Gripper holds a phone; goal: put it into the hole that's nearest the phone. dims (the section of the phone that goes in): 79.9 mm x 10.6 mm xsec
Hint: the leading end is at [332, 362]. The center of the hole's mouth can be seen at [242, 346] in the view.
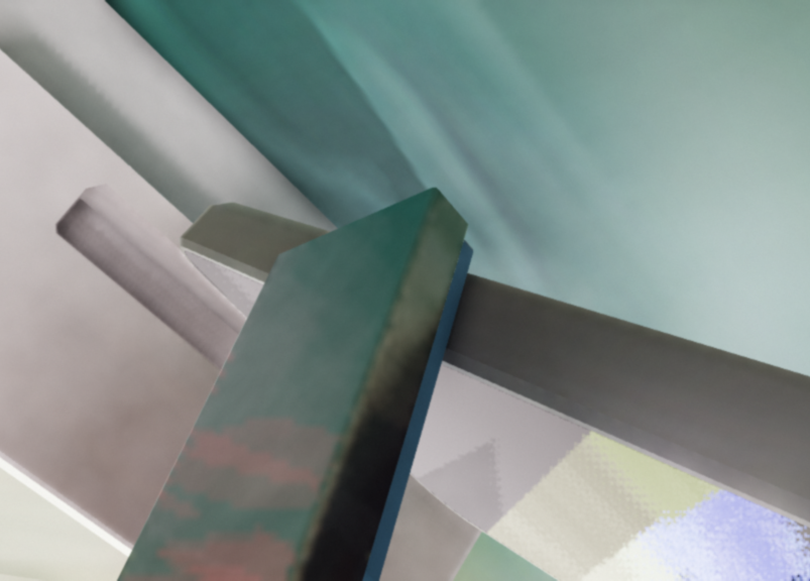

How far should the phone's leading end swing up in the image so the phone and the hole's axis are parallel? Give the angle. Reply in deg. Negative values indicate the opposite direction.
-10.2
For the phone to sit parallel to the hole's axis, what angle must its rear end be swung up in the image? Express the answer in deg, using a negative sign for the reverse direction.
+10.2
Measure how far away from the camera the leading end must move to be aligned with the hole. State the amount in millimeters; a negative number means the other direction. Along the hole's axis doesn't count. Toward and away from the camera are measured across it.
-9.6
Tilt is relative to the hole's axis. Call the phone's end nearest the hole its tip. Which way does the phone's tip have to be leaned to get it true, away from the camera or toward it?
Toward
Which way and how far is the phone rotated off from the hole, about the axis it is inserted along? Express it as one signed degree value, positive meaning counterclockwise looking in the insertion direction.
-1.8°
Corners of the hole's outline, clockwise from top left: [96, 175], [400, 443], [368, 493], [51, 228]
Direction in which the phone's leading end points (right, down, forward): [-0.52, -0.17, 0.84]
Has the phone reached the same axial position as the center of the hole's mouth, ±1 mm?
No
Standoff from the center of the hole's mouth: 17.5 mm
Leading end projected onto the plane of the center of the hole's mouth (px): [287, 357]
